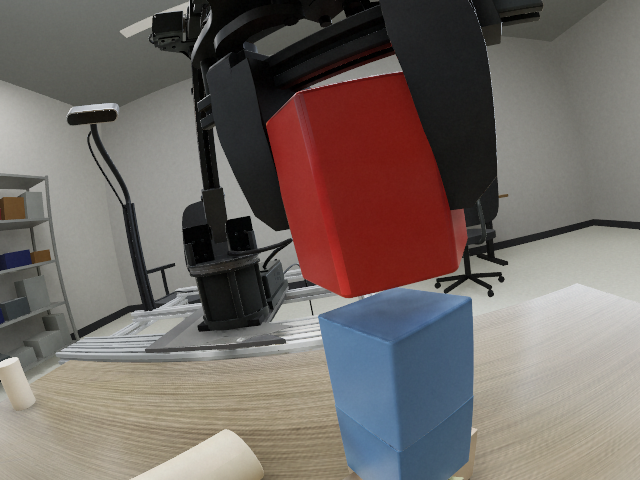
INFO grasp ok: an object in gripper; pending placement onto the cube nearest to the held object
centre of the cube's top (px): [392, 306]
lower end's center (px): [387, 260]
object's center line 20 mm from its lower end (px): [371, 183]
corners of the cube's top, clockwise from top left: [315, 314], [394, 284], [474, 295], [390, 343]
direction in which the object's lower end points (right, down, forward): [0.24, 0.95, 0.19]
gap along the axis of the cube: 11.9 mm
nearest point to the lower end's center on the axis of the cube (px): [386, 261]
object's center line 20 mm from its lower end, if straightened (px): [373, 182]
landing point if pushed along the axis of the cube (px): [393, 304]
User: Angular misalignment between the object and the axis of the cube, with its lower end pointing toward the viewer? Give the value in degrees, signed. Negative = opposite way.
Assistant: -7
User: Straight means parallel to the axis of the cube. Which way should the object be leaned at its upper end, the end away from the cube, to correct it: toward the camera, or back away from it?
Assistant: Back away from it
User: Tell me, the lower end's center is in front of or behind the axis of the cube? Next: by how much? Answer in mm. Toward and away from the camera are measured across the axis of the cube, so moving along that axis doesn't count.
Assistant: behind, 1.9 mm
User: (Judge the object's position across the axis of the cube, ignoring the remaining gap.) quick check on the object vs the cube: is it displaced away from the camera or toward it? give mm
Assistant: away from the camera, 1.9 mm
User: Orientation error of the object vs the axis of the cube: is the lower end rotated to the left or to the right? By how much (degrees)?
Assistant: right, 2 degrees
